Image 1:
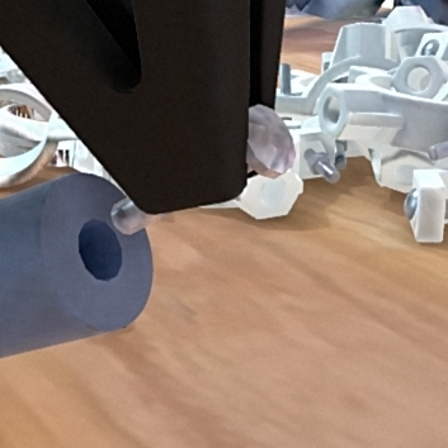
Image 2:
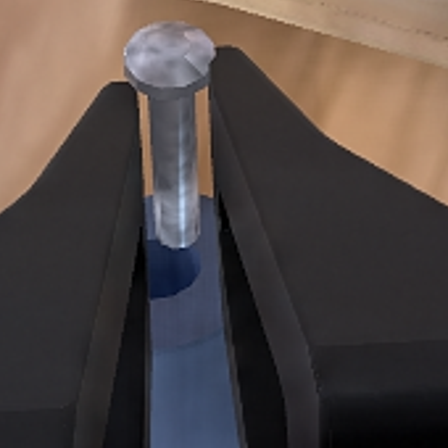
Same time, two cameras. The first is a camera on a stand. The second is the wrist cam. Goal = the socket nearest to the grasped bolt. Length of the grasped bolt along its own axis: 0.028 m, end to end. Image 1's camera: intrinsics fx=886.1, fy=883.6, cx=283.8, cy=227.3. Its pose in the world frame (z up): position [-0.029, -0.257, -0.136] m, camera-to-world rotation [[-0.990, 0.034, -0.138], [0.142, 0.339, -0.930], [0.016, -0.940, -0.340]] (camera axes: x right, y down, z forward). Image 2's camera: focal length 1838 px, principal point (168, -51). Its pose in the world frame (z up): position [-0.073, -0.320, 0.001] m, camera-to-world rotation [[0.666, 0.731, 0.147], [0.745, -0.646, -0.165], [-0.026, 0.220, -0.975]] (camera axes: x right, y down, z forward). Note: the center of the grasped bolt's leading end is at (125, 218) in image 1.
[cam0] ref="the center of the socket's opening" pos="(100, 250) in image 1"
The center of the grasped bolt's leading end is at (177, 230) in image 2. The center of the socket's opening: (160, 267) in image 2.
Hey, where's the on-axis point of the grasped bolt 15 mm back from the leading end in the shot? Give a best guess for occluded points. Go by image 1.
(201, 176)

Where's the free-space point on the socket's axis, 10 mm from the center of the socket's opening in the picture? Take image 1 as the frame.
(156, 233)

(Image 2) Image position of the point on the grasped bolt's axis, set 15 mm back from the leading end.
(173, 135)

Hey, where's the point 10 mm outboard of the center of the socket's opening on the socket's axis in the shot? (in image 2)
(143, 199)

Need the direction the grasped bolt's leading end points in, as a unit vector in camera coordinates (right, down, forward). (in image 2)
[0.03, 0.71, 0.70]

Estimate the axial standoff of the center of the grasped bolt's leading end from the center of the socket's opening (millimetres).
8.5

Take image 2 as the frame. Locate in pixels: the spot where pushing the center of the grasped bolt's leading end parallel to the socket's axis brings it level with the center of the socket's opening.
(191, 287)

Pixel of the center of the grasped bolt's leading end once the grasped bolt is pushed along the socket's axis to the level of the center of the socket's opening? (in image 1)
(77, 233)

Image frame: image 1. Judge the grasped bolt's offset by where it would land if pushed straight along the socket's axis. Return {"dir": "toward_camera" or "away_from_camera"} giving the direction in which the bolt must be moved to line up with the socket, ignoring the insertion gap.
{"dir": "away_from_camera"}

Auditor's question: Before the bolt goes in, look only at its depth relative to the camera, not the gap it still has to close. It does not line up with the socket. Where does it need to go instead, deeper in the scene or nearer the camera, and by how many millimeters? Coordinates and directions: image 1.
Deeper in the scene, 3.5 mm

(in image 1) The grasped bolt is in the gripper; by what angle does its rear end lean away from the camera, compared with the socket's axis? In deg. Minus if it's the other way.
-9

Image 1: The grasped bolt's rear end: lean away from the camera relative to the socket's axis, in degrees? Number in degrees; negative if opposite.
-9

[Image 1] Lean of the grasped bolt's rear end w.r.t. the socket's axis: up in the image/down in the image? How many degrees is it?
7° up

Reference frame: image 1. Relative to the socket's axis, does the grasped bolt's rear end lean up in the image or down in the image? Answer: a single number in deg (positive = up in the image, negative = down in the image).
7
